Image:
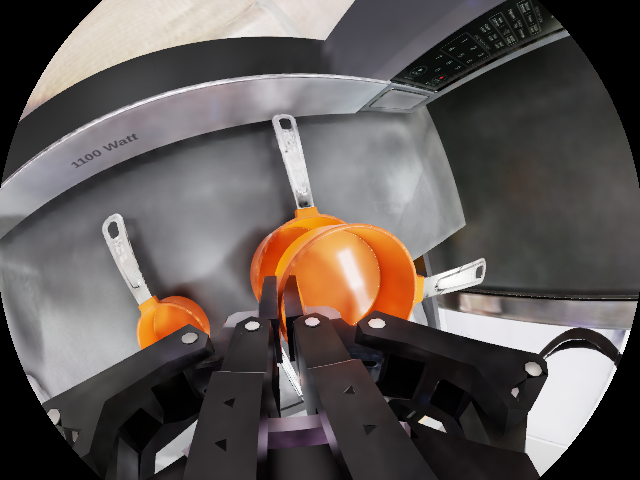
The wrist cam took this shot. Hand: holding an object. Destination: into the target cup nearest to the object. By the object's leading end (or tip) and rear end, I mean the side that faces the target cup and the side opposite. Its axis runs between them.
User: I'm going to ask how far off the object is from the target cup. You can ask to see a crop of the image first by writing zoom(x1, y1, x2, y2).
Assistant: zoom(190, 150, 440, 400)
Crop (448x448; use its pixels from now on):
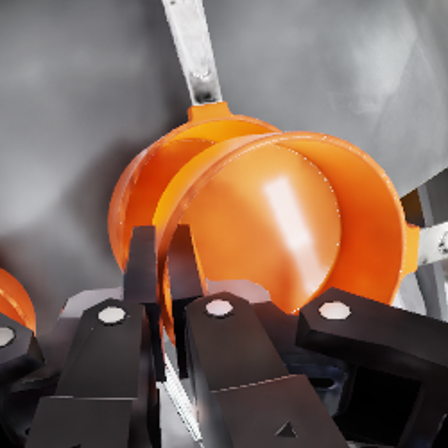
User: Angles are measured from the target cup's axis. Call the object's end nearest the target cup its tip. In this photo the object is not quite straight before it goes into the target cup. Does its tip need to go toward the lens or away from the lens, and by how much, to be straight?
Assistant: Toward the lens, 6°
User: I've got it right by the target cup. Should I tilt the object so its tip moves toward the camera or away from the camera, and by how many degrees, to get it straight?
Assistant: Tip toward the camera, 6°
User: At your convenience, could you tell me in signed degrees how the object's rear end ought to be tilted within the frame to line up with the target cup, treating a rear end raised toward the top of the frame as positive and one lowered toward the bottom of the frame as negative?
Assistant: +10°
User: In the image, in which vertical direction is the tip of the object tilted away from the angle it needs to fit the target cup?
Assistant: Up
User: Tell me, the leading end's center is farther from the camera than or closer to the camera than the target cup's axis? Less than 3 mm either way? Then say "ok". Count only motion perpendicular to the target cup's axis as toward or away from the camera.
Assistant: ok
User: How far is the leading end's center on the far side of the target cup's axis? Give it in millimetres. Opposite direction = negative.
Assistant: -0.6
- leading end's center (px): (254, 240)
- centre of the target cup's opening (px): (236, 231)
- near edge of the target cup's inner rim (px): (127, 202)
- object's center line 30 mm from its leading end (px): (291, 269)
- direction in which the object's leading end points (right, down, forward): [-0.28, -0.09, 0.96]
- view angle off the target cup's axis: 26 deg
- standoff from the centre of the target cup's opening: 17.0 mm
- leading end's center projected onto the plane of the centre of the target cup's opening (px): (233, 234)
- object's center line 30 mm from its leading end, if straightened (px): (306, 252)
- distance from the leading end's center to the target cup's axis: 1.5 mm
